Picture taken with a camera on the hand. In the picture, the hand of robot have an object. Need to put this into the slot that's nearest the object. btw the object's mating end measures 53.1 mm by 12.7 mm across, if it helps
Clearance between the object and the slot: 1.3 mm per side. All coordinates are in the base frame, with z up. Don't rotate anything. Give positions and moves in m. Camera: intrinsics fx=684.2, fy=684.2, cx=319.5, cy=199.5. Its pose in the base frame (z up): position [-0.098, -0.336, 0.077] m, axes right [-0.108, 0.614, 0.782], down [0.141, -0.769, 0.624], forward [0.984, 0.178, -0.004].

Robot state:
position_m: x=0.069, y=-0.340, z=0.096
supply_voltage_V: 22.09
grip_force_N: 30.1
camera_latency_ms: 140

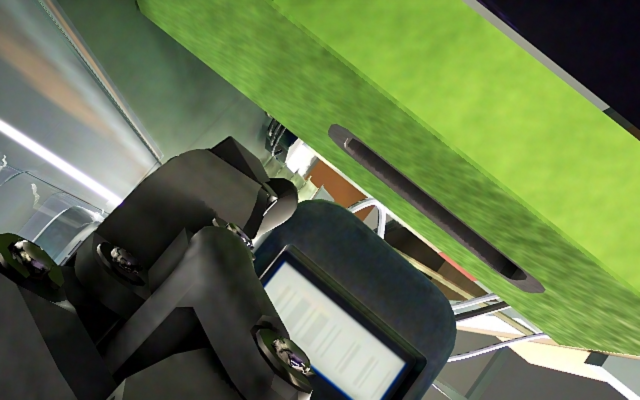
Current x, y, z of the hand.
x=0.069, y=-0.340, z=0.096

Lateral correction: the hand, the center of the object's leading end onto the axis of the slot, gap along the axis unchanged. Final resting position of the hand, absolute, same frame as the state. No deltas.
x=0.070, y=-0.340, z=0.099
